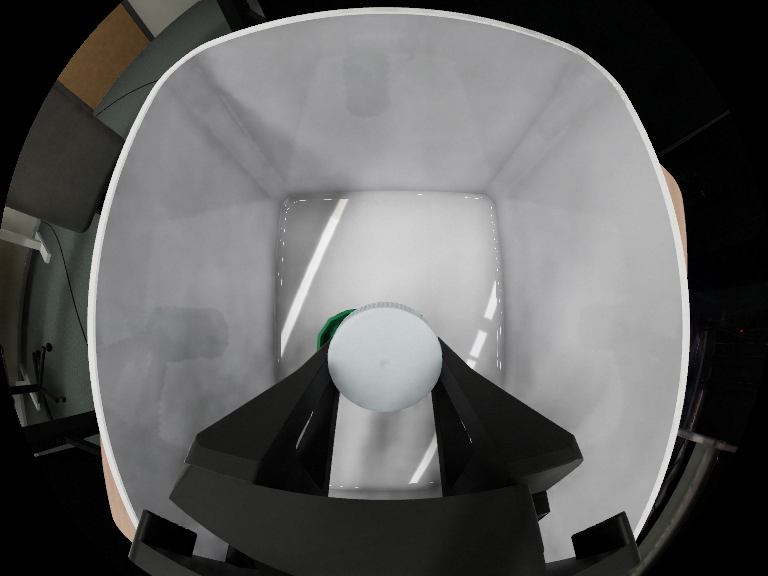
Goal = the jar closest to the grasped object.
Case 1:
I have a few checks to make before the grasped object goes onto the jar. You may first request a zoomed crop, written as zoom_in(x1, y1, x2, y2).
zoom_in(220, 240, 490, 510)
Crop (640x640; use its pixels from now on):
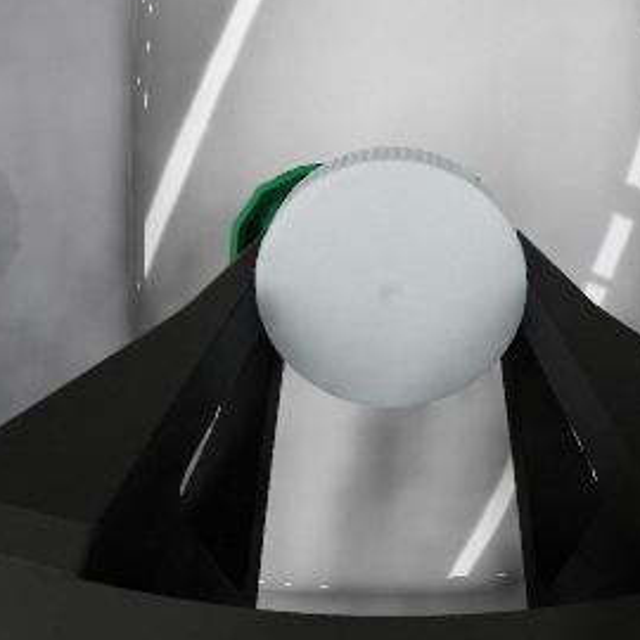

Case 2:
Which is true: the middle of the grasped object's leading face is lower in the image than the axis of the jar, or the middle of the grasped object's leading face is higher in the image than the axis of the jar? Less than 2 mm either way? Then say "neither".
neither

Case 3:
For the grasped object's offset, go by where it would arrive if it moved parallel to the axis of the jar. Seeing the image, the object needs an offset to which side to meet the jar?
The left

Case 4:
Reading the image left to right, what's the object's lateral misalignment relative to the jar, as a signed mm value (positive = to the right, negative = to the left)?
+13 mm

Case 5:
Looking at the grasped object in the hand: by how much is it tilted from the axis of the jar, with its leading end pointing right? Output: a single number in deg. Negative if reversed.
0

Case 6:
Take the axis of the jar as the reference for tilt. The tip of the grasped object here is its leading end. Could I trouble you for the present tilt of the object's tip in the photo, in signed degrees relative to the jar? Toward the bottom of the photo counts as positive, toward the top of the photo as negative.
-14°

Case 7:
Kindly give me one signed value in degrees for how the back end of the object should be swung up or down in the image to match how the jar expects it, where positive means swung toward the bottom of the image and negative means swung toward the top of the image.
-14°

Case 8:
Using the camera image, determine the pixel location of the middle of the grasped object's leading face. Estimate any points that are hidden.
(391,272)

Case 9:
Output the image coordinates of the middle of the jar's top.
(318,258)

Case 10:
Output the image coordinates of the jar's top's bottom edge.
(319,349)

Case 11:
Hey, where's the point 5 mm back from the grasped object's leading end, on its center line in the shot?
(391,284)

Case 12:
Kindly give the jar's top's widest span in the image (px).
188 px

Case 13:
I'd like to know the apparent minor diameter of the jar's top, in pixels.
181 px

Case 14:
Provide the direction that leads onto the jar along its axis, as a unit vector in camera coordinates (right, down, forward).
[0.00, 0.12, 0.99]

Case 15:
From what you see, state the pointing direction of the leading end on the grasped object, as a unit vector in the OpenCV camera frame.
[0.01, -0.12, 0.99]

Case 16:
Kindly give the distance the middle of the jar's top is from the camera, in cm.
11.9 cm

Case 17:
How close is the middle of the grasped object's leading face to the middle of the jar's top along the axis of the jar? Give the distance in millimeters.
Unclear when looking along the axis: about 14 to 27 mm. A look from the side would settle it.

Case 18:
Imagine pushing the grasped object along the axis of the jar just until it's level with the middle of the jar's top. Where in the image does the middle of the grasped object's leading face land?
(391,260)

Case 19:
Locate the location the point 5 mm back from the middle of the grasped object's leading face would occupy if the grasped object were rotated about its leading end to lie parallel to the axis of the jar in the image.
(391,276)

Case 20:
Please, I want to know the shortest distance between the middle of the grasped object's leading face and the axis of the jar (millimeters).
13 mm
